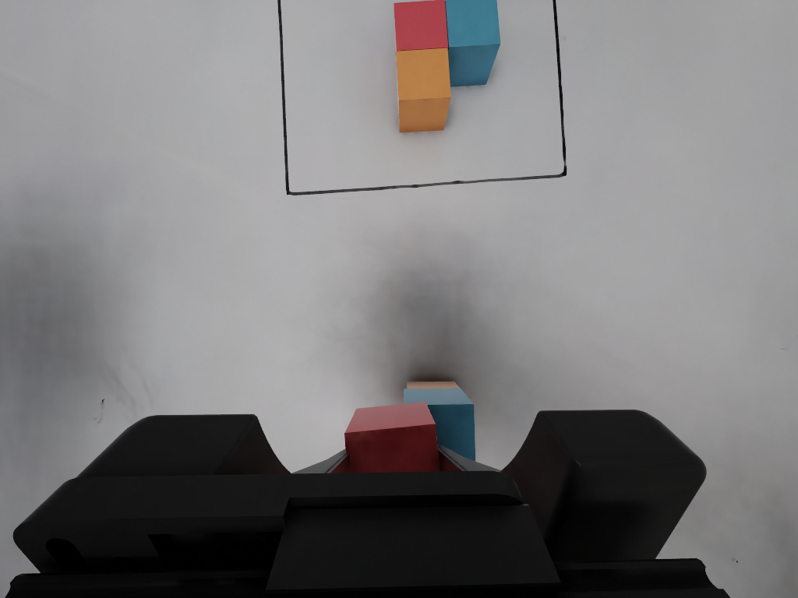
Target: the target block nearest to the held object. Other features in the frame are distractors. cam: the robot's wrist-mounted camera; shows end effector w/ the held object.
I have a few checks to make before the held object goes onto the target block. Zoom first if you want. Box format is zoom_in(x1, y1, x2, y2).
zoom_in(240, 300, 520, 580)
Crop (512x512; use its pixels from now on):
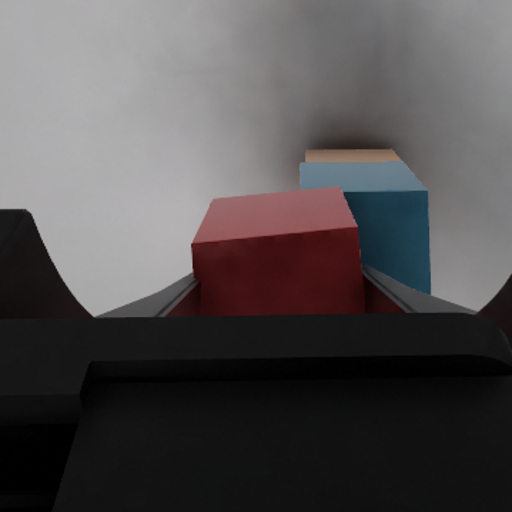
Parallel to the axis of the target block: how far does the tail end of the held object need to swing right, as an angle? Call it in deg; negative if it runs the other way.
-2
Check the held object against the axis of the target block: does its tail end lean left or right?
right
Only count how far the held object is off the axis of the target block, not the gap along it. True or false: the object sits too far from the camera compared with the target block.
False
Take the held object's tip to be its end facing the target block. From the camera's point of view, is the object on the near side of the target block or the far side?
The near side.
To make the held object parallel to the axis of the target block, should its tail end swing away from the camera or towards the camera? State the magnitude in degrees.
away, 2°
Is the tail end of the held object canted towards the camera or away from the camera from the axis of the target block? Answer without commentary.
towards
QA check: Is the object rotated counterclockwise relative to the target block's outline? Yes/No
Yes
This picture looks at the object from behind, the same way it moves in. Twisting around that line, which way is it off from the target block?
Counterclockwise.
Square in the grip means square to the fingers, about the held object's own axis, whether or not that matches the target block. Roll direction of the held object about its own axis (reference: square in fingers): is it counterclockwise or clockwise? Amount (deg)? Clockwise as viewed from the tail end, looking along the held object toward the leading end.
counterclockwise, 5°
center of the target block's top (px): [365, 257]
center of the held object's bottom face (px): [282, 258]
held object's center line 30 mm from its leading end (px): [282, 303]
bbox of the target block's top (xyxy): [299, 190, 433, 324]
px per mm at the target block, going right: 3.2
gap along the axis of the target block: 1.8 mm
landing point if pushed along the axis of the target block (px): [282, 256]
